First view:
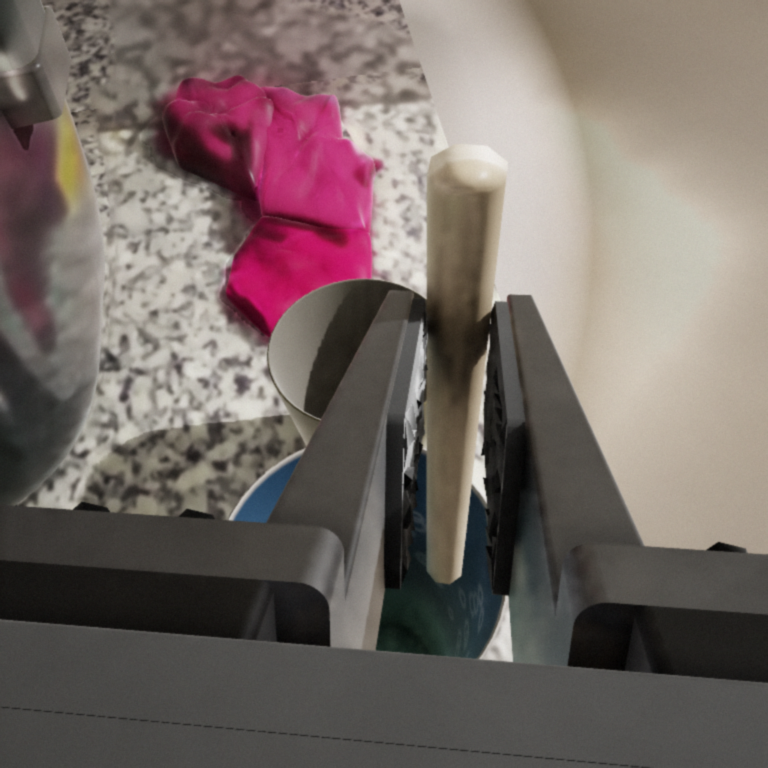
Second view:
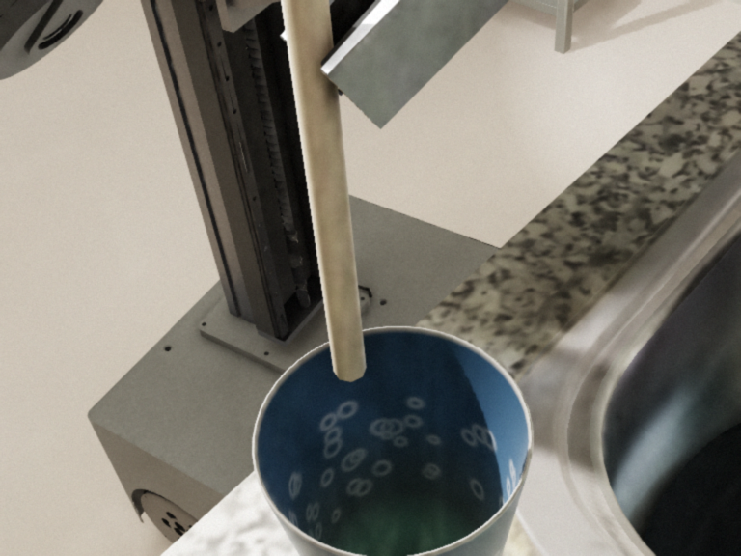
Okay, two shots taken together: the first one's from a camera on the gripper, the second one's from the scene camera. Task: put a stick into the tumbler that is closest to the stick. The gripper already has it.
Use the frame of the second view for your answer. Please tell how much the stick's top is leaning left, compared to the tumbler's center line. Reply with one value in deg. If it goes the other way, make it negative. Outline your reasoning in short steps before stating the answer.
Lower end at (349, 369)
50 mm back along its center line: (336, 262)
If it were straight, that would be at (332, 262)
The difference has a component of 4.0 px right
At about 3.39 px/mm, that's 4.0 / 3.39 = 1.2 mm
Its top leans asin(1.2 / 50) = 1° that way, so its lower end points left
So: -1
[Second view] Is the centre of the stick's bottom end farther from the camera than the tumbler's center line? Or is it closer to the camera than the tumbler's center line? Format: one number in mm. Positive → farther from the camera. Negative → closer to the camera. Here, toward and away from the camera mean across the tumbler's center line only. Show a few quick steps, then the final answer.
The second view: lower end at (349, 369), tumbler at (391, 431)
The first view: lower end at (444, 566), tumbler at (359, 563)
Let g be the gap along the axis, d the offset away from the second view's camera, and s the offset to the right in the second view
s ≈ -10.6 mm
In the second view it looks 21.8 mm out along the axis: 0.58 g + 0.81 d + 0.02 s = 21.8
In the first view it looks -4.9 mm out along the axis: 0.36 g - 0.61 d - 0.7 s = -4.9
Solving: g = 5.3 mm, d = 23.3 mm
So: 23.3
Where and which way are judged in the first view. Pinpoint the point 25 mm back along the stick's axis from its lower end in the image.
(446, 533)
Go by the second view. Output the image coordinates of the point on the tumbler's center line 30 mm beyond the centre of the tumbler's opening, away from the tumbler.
(384, 372)
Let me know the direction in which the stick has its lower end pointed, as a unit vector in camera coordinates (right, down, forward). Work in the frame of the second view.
[0.06, 0.70, 0.71]
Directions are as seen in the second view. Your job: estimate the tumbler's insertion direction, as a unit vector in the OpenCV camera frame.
[0.08, 0.70, 0.71]
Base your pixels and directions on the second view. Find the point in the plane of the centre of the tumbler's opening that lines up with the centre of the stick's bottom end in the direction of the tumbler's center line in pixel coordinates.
(351, 379)
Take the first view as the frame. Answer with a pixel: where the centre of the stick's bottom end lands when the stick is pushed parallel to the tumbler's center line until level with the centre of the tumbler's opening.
(444, 572)
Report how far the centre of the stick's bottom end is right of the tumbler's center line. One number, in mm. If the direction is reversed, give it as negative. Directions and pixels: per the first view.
25.3
